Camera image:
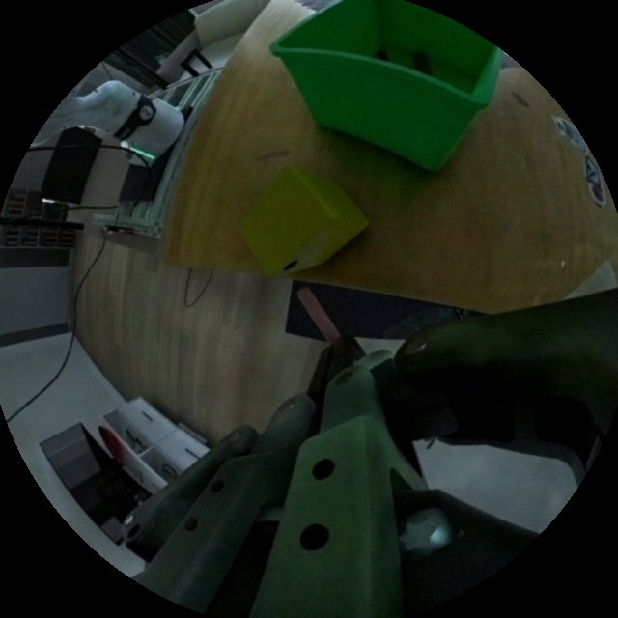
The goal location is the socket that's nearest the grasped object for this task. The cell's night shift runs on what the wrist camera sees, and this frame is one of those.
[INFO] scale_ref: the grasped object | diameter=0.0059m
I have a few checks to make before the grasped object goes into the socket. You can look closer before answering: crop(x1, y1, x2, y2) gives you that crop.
crop(220, 230, 360, 370)
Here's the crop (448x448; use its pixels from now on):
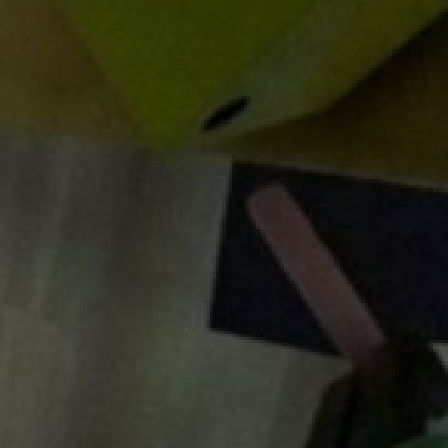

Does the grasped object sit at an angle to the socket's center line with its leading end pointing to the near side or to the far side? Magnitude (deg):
1° to the far side

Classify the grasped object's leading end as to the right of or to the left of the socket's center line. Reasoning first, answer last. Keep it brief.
Leading end at [260, 190], socket at [226, 114]
Gap along the axis ≈ 11.6 mm
Pushed straight in, it lands at [214, 122]
Its miss has a component of 14.2 px left
Scale that way ≈ 7.23 px/mm
Offset = 14.2 / 7.23 = 2.0 mm
Final answer: Left

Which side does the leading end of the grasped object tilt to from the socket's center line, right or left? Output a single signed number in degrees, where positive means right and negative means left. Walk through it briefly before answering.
Leading end at [260, 190]
20 mm back along its center line: [342, 314]
If it were straight, that would be at [342, 313]
The difference has a component of 0.9 px left
At about 7.44 px/mm, that's 0.9 / 7.44 = 0.1 mm
Its rear end leans asin(0.1 / 20) = 0° that way
Final answer: 0

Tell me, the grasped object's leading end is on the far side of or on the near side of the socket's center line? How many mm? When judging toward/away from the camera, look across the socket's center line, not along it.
0.2 mm to the far side

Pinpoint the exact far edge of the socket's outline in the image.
[229, 119]

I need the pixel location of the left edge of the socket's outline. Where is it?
[204, 129]

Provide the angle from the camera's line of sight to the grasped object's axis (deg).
81

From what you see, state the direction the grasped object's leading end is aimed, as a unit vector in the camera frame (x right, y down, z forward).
[-0.55, -0.83, 0.07]

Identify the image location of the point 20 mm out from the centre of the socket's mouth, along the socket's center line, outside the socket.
[307, 233]

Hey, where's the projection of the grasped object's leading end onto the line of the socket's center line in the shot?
[272, 182]
